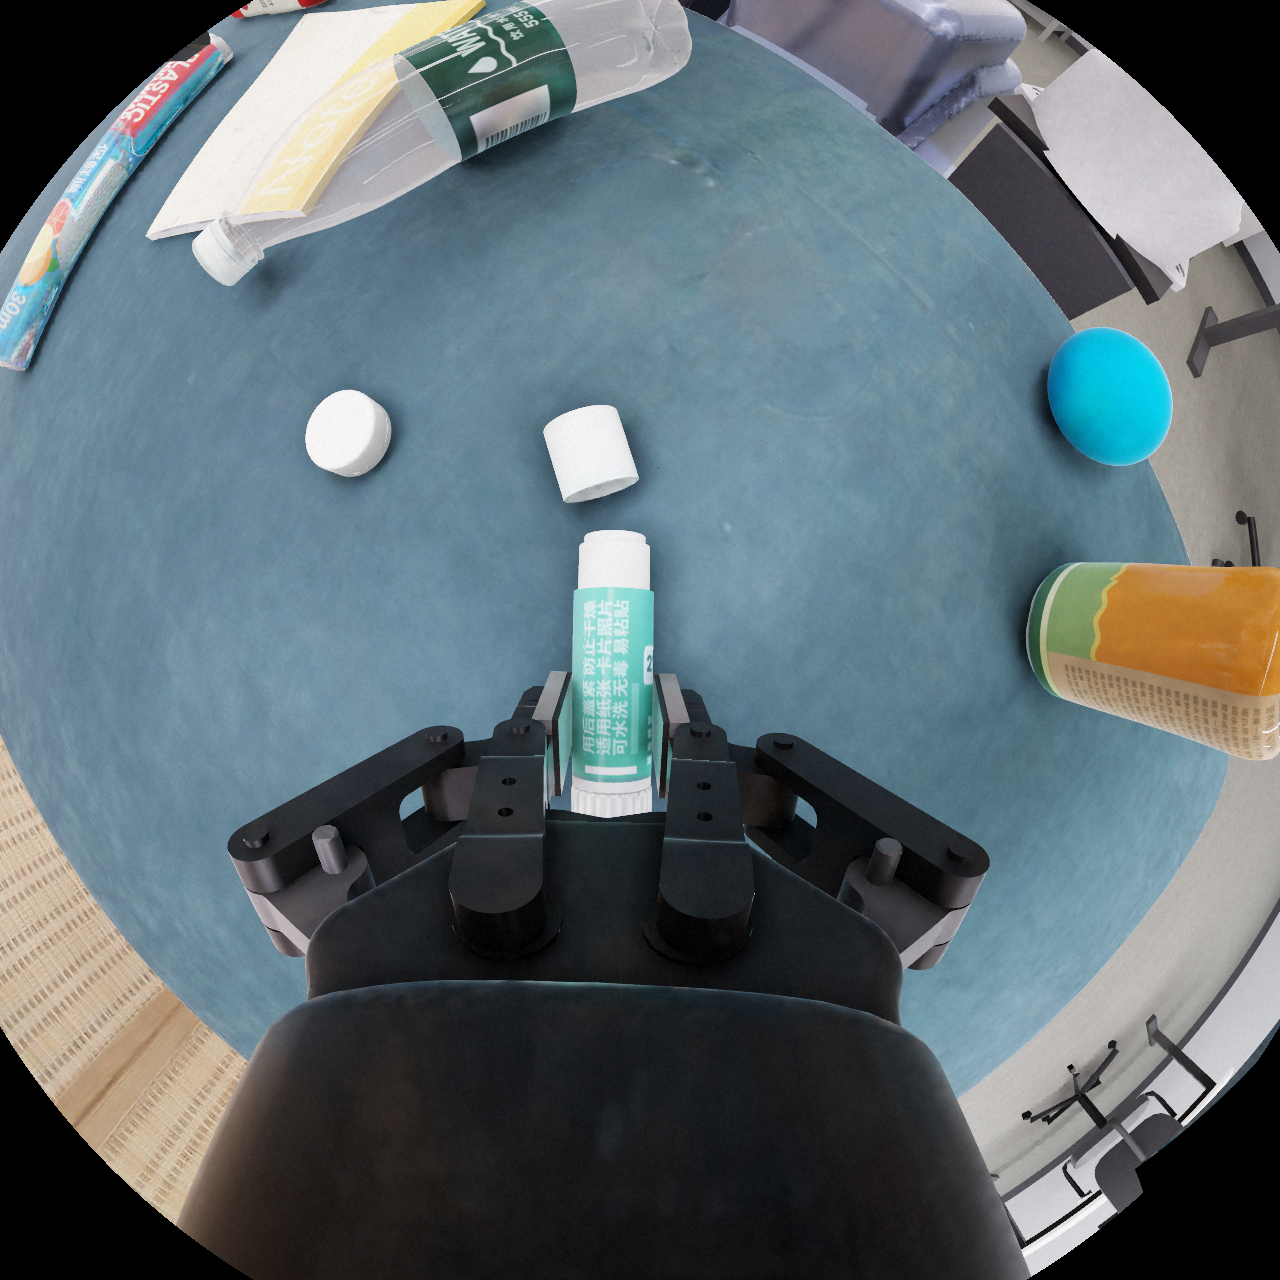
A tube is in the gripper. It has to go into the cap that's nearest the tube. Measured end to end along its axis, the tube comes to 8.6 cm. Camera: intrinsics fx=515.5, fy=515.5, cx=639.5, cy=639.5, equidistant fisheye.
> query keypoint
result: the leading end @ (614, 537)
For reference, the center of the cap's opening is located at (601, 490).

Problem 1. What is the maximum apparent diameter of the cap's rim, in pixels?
67

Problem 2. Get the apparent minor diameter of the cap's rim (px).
12

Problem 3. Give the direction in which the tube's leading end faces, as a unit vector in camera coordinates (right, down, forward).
[0.01, -1.00, 0.03]

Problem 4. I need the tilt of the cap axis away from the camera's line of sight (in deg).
79.9

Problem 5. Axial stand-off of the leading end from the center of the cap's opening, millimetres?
16.4 mm

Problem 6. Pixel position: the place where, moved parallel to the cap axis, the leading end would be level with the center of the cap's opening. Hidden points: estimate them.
(599, 486)

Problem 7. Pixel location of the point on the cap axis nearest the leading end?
(616, 538)

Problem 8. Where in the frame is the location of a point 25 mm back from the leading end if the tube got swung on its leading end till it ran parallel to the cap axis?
(639, 615)

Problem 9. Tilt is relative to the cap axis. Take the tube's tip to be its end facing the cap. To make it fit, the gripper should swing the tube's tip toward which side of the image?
Left

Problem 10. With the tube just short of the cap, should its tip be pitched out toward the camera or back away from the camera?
Out toward the camera

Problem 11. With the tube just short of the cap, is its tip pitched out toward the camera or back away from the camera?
Back away from the camera

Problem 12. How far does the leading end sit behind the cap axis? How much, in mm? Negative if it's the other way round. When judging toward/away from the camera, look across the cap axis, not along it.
-7.4

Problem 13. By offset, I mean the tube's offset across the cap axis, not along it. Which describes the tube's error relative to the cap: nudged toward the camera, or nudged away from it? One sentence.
It's nudged toward the camera.
